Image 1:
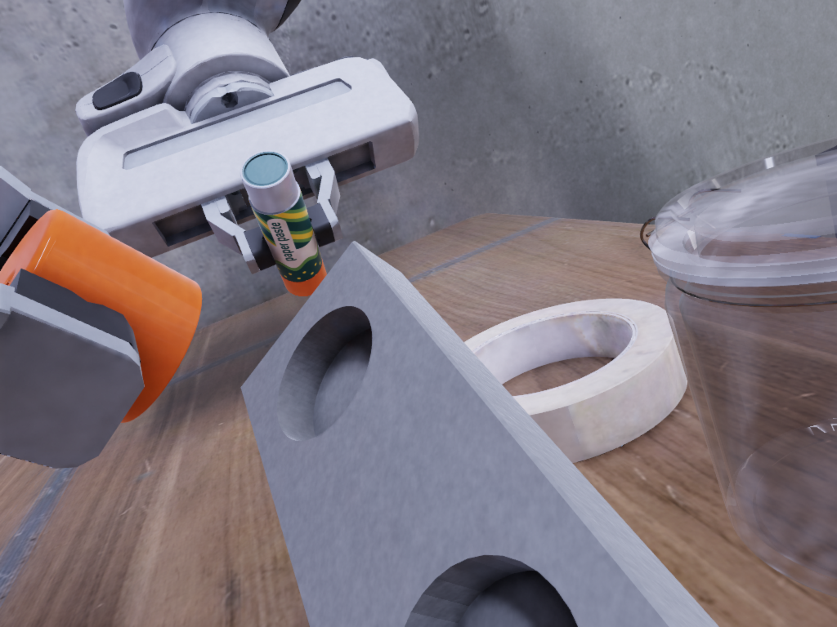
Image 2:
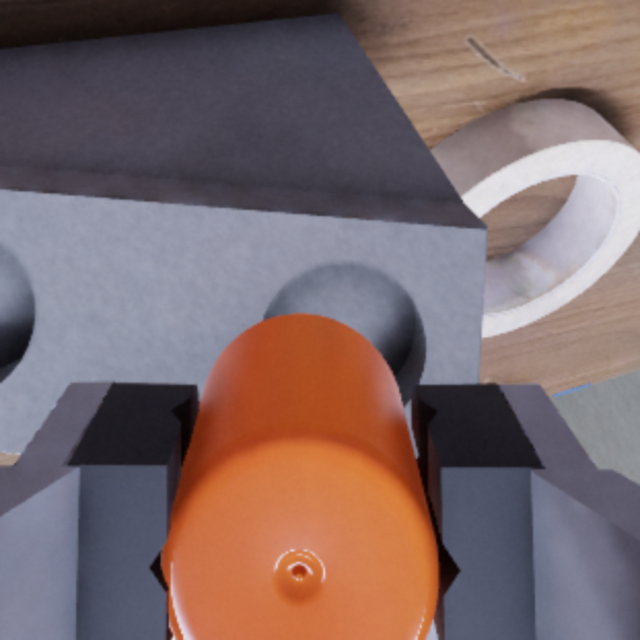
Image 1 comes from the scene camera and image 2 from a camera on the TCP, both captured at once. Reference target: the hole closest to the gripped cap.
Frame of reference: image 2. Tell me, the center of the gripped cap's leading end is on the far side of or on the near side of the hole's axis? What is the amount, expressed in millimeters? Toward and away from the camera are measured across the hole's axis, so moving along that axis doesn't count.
8.1 mm to the near side
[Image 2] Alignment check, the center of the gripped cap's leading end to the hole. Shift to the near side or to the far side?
far side
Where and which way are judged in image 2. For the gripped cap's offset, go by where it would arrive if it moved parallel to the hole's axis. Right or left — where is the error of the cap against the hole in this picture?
Left
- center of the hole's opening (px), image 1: (322, 370)
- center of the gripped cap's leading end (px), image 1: (155, 349)
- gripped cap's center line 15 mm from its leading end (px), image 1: (68, 309)
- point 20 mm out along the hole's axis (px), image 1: (242, 331)
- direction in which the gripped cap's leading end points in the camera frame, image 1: [0.67, 0.45, 0.60]
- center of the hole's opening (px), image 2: (342, 346)
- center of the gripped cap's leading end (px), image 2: (300, 417)
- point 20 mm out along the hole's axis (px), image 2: (352, 411)
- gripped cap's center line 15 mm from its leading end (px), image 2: (300, 504)
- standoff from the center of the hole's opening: 34.5 mm
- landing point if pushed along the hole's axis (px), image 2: (299, 305)
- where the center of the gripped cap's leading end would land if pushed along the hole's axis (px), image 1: (313, 418)
